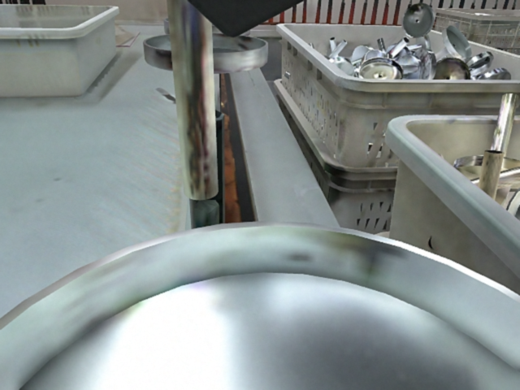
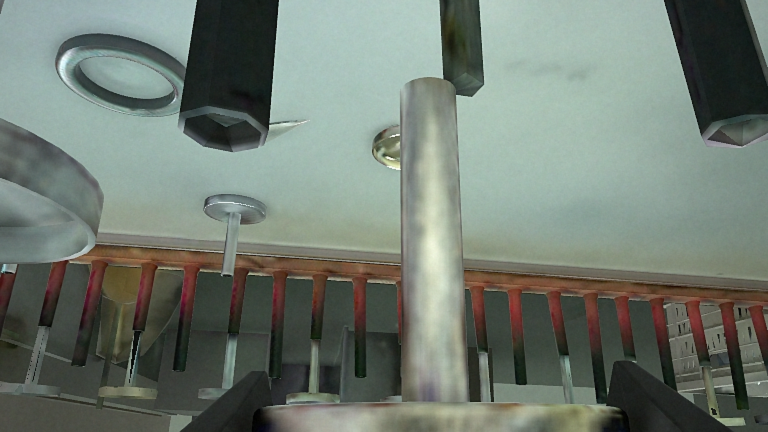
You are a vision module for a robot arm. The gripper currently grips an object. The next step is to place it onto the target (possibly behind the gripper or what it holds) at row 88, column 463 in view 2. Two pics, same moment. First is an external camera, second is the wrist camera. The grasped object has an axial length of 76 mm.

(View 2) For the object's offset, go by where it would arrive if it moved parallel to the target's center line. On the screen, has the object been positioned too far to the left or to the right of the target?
It has been positioned too far to the left.
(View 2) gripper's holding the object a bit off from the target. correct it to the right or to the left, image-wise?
to the right
